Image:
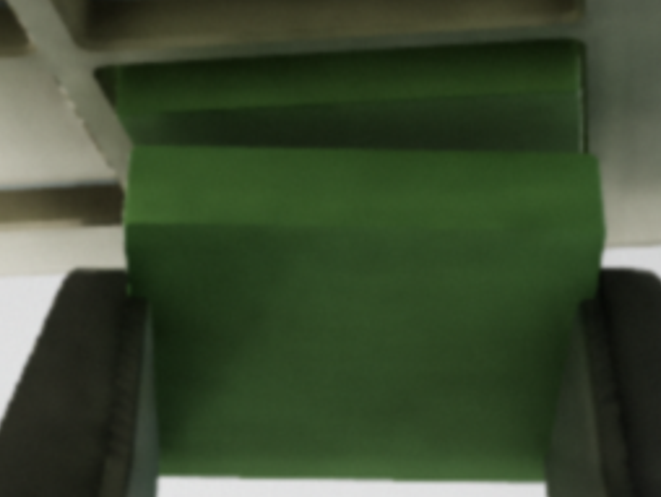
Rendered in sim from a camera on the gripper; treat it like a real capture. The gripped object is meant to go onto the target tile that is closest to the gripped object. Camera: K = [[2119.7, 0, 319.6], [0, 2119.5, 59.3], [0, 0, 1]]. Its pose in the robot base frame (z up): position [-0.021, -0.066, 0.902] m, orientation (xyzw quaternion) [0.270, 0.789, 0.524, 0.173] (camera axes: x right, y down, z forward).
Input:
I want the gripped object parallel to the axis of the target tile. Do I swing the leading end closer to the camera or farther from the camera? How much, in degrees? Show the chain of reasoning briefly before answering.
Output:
If it were straight, the gripped object would be seen about 73° from end-on
It's seen about 54° from end-on
Its rear end leans 73 - 54 = 19° closer to the camera, so its leading end points farther from the camera
Answer: closer, 19°
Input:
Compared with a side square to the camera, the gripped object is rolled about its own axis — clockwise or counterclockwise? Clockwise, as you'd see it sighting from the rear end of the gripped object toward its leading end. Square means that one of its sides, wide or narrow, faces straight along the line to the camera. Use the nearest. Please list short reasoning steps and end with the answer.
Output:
Across its leading end, its midline runs from [139, 283] to [575, 290]
Square to the camera, that would run from [139, 287] to [576, 286]
So it's rolled about 2° clockwise
Answer: clockwise
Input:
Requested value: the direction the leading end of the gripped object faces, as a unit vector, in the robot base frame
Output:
[0.19, 0.27, -0.94]
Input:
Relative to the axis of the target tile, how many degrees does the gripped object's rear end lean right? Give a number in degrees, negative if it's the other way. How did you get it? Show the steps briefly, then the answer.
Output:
Leading end at [357, 286]
10 mm back along its center line: [358, 436]
If it were straight, that would be at [360, 459]
The difference has a component of 1.8 px left
At about 18.2 px/mm, that's 1.8 / 18.2 = 0.1 mm
Its rear end leans asin(0.1 / 10) = 1° that way, so its leading end points right
Answer: -1
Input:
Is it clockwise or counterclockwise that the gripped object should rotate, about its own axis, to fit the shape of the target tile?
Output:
counterclockwise
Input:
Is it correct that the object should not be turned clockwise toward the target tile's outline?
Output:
Yes
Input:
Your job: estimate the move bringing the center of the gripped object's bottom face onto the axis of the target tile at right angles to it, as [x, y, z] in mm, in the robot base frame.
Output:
[-0.6, 0.5, 0.0]
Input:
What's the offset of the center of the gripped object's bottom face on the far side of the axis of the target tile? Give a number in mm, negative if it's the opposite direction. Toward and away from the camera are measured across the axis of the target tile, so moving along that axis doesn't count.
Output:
-0.1
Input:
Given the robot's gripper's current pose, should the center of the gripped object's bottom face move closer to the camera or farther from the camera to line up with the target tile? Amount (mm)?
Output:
farther, 0.1 mm
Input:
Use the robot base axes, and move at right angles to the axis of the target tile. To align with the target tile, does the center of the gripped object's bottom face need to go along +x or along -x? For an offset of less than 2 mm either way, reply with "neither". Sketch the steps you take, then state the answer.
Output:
Move right ≈ 0.8 mm, along [-0.81, 0.59, 0.00]
Move farther from the camera ≈ 0.1 mm, along [0.59, 0.81, 0.00]
x: 0.8 × -0.81 + 0.1 × 0.59 = -0.6 mm
Answer: neither
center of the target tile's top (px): [368, 181]
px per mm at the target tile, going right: 17.1
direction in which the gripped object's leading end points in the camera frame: [0.01, -0.74, 0.67]
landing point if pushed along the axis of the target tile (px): [355, 181]
